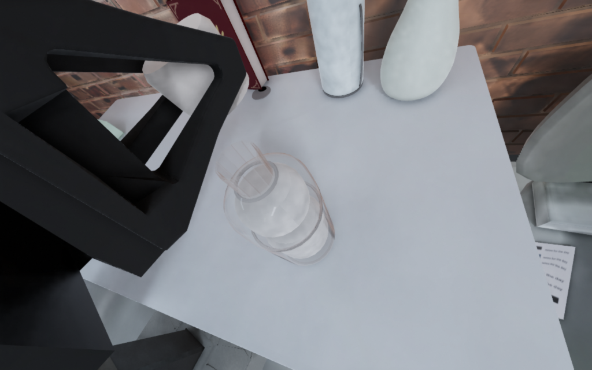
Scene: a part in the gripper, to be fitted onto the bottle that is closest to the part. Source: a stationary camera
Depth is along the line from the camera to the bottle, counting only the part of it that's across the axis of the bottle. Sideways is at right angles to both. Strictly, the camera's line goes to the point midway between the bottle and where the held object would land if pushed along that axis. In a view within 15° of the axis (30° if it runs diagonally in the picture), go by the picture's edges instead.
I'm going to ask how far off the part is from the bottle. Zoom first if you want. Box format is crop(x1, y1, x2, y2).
crop(130, 20, 300, 190)
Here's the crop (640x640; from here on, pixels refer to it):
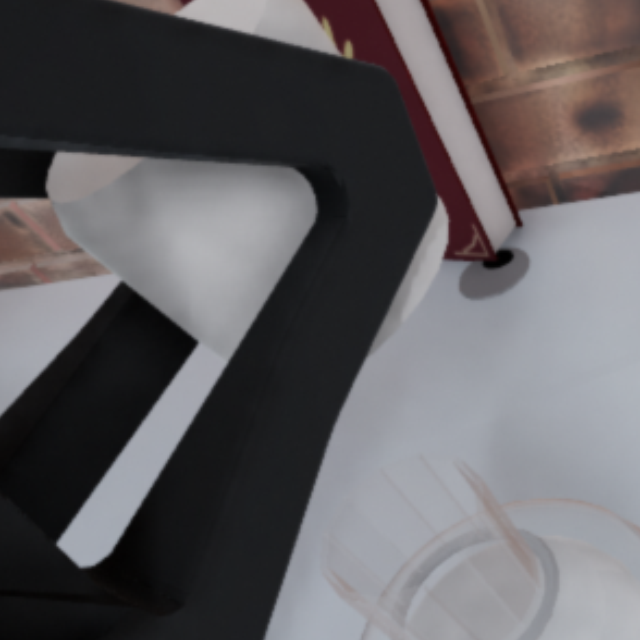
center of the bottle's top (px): [400, 524]
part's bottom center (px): [342, 288]
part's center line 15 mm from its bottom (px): [255, 198]
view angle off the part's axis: 64°
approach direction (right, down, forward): [0.28, 0.47, 0.84]
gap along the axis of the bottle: 32.8 mm
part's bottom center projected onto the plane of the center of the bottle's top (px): [451, 442]
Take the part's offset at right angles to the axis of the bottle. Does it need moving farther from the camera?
No.
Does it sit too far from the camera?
Yes.
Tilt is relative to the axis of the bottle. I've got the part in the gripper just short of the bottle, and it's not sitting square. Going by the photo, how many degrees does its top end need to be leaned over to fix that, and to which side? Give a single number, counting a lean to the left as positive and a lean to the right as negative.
-9°
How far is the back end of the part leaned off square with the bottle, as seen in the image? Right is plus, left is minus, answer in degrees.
-9°
